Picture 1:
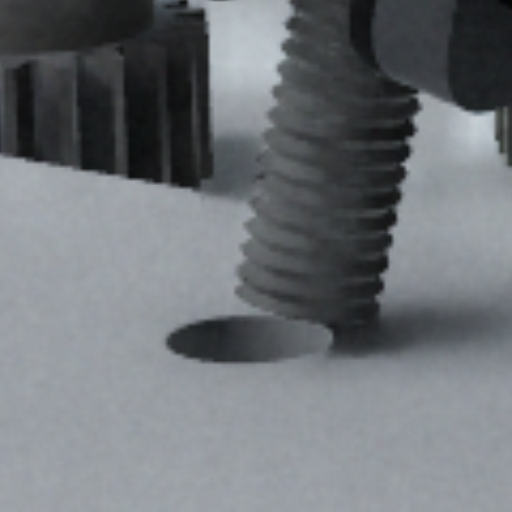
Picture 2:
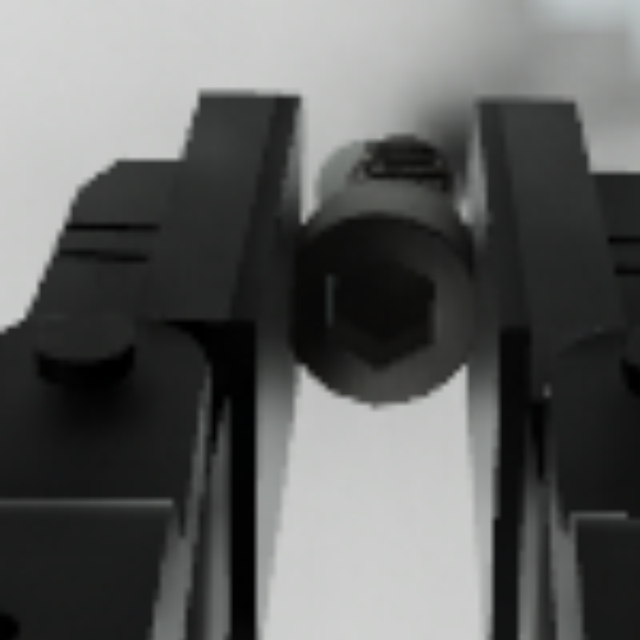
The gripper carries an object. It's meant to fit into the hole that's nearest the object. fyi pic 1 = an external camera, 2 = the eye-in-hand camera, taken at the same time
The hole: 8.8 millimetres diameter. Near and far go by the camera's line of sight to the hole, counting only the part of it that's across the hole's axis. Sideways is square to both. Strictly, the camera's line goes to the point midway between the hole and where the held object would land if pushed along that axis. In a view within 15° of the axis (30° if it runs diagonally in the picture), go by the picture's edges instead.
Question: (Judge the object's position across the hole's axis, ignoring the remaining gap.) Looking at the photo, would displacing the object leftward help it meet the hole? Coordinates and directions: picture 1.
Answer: Yes
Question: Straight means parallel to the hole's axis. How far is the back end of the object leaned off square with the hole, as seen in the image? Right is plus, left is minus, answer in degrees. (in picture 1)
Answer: 13°
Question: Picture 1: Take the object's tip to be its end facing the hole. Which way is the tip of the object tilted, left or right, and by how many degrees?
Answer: Left, 13 degrees
